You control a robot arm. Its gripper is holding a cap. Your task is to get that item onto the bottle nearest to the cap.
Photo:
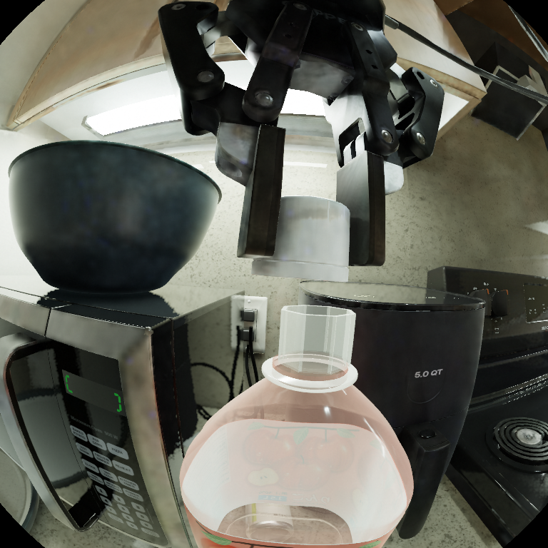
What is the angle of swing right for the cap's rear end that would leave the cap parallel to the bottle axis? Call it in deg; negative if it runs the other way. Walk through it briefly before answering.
Bottom at [299, 278]
20 mm back along its center line: [303, 217]
If it were straight, that would be at [302, 217]
The difference has a component of 1.3 px right
At about 3.06 px/mm, that's 1.3 / 3.06 = 0.4 mm
Its rear end leans asin(0.4 / 20) = 1° that way, so its bottom points left
Answer: -1
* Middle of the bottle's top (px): [318, 310]
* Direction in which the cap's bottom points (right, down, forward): [-0.08, 1.00, 0.01]
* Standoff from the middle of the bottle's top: 10.0 mm
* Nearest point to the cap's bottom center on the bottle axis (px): [320, 279]
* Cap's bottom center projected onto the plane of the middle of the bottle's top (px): [297, 309]
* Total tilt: 1°
